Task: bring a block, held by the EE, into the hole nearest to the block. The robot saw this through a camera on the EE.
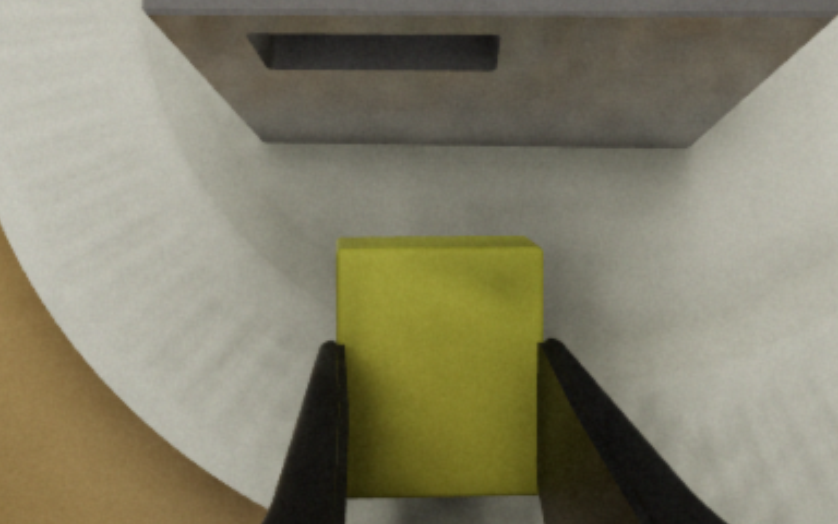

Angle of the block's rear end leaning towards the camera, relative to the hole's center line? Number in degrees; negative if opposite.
-14
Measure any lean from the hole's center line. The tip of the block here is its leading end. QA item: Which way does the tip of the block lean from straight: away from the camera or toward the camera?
The tip leans 14° toward the camera.
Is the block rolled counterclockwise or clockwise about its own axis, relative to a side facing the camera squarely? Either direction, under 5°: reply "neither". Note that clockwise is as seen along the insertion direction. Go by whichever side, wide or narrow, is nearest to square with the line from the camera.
clockwise
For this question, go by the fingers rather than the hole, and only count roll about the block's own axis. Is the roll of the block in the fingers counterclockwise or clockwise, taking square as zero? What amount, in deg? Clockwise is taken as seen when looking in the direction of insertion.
0°
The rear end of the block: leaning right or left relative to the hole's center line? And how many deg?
right, 1°
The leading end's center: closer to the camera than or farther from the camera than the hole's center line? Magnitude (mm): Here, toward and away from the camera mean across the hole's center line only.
farther, 6 mm
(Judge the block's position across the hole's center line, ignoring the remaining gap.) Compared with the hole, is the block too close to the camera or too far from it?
Too far
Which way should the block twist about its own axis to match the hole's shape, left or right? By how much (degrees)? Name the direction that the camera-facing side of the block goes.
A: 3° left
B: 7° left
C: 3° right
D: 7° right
B
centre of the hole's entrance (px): [376, 53]
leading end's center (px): [436, 241]
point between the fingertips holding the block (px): [428, 355]
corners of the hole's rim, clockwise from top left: [243, 33], [501, 34], [496, 71], [267, 69]
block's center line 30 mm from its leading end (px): [436, 467]
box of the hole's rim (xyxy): [243, 33, 501, 71]
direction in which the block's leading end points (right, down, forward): [0.00, -1.00, -0.03]
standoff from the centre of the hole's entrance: 24 mm
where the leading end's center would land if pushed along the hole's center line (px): [439, 67]
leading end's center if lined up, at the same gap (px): [370, 234]
